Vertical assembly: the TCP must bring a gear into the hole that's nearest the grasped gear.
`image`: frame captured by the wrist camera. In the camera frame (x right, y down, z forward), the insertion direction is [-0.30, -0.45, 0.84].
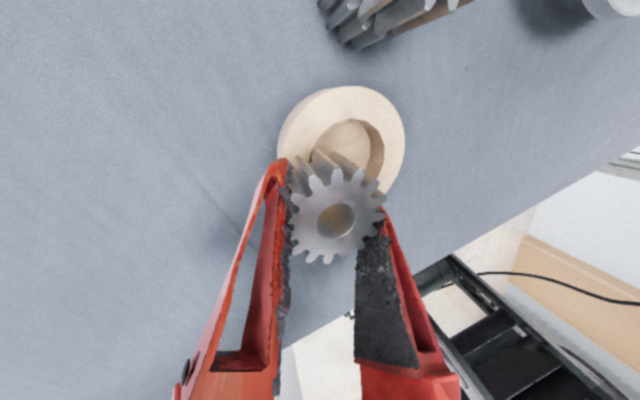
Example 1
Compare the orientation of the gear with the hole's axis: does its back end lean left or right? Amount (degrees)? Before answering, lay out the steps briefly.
Leading end at (318, 193)
20 mm back along its center line: (332, 214)
If it were straight, that would be at (333, 214)
The difference has a component of 0.9 px left
At about 2.42 px/mm, that's 0.9 / 2.42 = 0.4 mm
Its back end leans asin(0.4 / 20) = 1° that way, so its leading end points right
Answer: 1 degree left
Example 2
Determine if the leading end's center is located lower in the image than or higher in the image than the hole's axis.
lower
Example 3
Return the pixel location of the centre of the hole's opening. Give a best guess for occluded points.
(348, 163)
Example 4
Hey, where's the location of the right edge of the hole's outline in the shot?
(384, 159)
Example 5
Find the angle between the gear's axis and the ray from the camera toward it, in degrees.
30
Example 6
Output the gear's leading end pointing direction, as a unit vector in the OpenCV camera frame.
[-0.28, -0.46, 0.84]
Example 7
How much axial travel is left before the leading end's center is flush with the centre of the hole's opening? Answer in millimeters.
12.3 mm
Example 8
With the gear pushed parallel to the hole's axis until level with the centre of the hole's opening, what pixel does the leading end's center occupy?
(311, 183)
